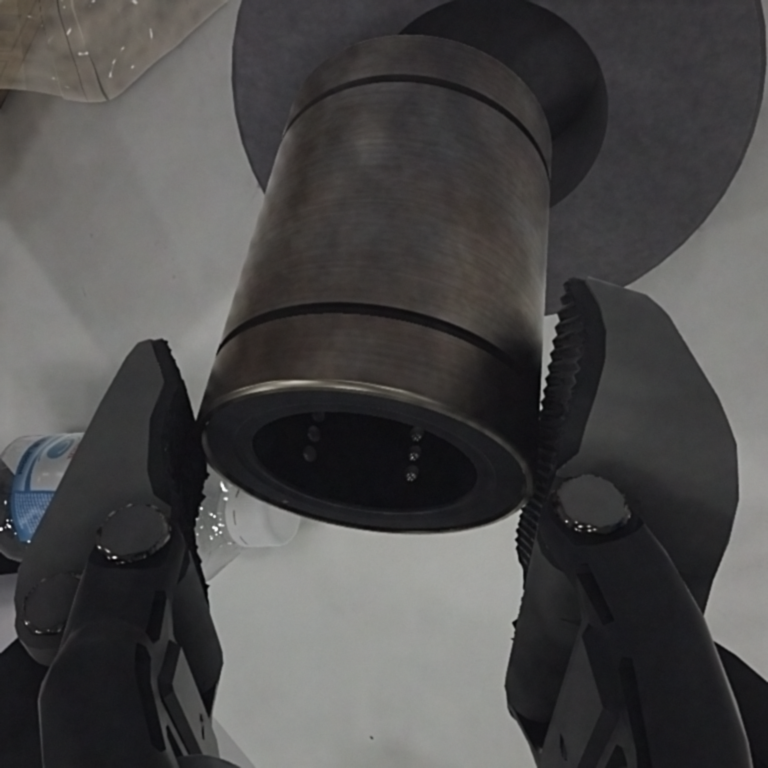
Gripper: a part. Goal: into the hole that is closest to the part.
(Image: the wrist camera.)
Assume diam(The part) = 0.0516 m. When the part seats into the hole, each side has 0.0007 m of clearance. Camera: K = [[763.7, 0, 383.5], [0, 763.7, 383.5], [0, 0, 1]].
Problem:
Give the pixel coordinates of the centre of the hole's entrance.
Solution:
(483, 123)

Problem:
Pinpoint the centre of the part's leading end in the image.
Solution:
(418, 151)

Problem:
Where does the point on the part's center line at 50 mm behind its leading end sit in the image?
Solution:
(381, 363)

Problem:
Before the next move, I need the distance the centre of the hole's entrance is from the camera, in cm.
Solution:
18.0 cm

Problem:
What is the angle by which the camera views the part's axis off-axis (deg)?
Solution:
43°

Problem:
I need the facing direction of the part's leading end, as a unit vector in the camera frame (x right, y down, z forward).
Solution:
[0.14, -0.85, 0.50]

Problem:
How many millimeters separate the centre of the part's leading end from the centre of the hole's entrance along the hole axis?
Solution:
23.3 mm

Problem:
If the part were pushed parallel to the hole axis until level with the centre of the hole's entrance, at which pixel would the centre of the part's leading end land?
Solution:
(430, 100)

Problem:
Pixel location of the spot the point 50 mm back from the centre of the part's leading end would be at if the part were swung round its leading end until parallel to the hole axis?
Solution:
(380, 310)

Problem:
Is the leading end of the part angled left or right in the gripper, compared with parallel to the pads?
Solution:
right

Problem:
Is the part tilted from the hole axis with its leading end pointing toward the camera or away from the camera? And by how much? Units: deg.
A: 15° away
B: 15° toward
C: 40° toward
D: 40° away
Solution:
B

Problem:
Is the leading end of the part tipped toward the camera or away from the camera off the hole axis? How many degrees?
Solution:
toward, 15°

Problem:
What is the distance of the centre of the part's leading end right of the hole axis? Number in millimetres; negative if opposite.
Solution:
-12.5

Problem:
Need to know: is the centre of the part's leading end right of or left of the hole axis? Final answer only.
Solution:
left

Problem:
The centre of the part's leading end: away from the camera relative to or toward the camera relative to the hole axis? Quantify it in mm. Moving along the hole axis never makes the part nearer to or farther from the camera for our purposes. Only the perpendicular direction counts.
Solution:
toward, 3.3 mm
